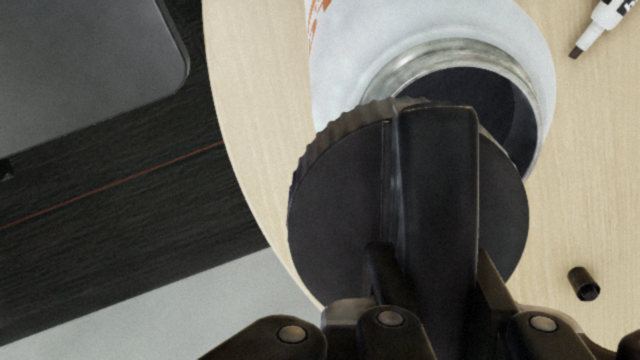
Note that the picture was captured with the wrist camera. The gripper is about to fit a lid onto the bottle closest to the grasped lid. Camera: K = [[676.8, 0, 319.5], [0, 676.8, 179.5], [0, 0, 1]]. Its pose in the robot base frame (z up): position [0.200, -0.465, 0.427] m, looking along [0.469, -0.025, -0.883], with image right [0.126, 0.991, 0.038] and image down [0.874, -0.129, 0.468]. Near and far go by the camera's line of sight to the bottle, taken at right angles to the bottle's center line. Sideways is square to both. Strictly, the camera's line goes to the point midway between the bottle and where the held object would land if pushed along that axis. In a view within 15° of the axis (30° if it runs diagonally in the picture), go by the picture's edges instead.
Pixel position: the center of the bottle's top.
(455, 147)
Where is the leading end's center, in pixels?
(398, 201)
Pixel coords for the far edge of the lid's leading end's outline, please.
(435, 289)
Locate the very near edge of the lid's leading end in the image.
(357, 103)
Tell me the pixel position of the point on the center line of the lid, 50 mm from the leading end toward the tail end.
(426, 285)
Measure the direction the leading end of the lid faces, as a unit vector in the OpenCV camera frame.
[-0.02, -0.37, 0.93]
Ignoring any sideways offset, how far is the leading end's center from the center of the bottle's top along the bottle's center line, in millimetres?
17.0 mm
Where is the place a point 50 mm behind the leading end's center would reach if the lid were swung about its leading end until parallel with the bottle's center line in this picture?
(427, 303)
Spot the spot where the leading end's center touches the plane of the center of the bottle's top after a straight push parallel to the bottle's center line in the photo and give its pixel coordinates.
(391, 175)
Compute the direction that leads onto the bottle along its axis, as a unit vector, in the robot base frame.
[0.00, 0.00, -1.00]
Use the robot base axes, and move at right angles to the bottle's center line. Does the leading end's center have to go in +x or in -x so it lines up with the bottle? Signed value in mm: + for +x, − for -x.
-7.5
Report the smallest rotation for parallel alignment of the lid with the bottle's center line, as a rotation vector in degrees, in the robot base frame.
[0, 6, 0]
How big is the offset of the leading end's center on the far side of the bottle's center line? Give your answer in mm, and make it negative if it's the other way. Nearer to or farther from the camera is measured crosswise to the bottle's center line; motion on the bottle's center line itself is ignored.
1.5
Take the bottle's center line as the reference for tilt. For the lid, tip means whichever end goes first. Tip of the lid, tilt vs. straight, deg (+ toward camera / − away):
-5.9°
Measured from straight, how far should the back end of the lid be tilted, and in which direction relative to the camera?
5.9°, away from the camera
